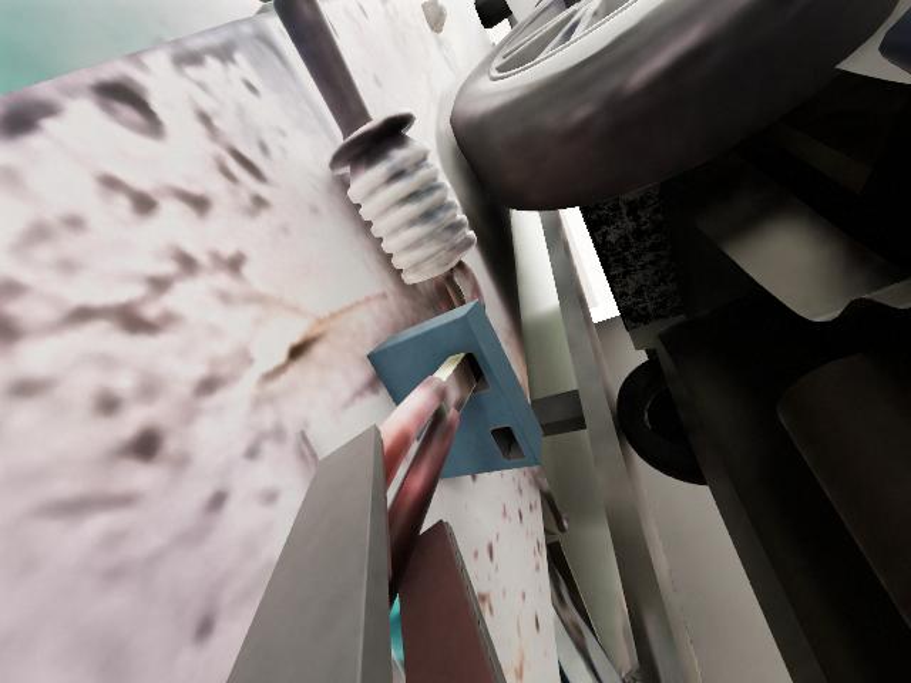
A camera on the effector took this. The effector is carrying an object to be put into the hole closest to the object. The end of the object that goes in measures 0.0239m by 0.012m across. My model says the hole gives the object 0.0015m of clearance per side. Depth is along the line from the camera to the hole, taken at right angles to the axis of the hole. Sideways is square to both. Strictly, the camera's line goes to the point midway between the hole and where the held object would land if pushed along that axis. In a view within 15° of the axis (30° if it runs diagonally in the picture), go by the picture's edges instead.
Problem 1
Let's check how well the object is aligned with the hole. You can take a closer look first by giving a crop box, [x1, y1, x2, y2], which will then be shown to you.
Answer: [370, 310, 520, 460]
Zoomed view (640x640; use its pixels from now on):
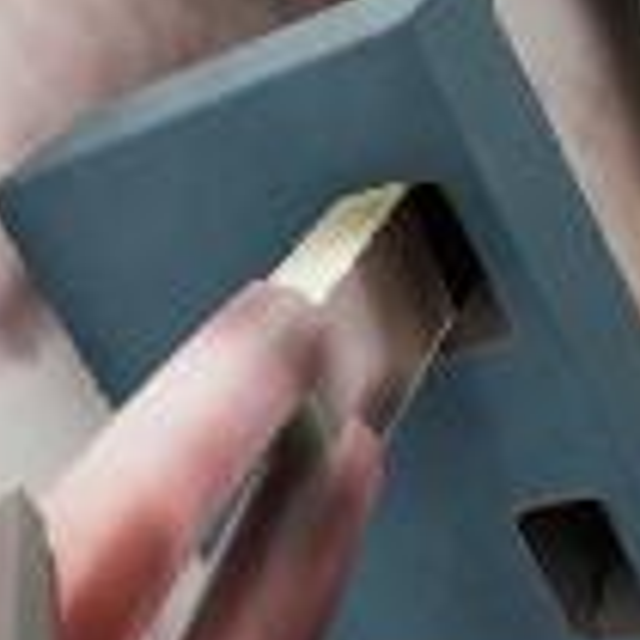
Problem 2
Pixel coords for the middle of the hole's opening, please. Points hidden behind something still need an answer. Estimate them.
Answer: (432, 270)
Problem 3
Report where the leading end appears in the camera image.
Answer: (396, 248)
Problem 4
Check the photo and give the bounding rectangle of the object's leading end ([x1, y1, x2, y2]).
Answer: [340, 180, 449, 313]
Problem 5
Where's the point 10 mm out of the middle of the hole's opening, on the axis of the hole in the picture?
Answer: (413, 305)
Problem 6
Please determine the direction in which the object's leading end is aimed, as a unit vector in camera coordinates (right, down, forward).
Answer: [0.26, -0.37, 0.89]
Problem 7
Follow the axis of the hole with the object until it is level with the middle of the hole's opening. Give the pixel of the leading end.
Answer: (397, 246)
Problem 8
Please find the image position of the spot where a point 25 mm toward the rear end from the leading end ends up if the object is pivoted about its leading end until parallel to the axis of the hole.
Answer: (339, 338)
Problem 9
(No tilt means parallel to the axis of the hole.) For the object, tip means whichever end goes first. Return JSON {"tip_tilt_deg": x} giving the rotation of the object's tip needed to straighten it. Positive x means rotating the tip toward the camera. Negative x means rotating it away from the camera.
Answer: {"tip_tilt_deg": 3}
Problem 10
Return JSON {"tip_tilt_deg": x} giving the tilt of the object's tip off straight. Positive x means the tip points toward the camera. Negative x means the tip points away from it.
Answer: {"tip_tilt_deg": -3}
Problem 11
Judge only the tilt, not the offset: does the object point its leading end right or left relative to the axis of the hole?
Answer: Left
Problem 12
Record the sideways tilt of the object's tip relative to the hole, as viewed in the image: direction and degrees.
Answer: Left, 2°
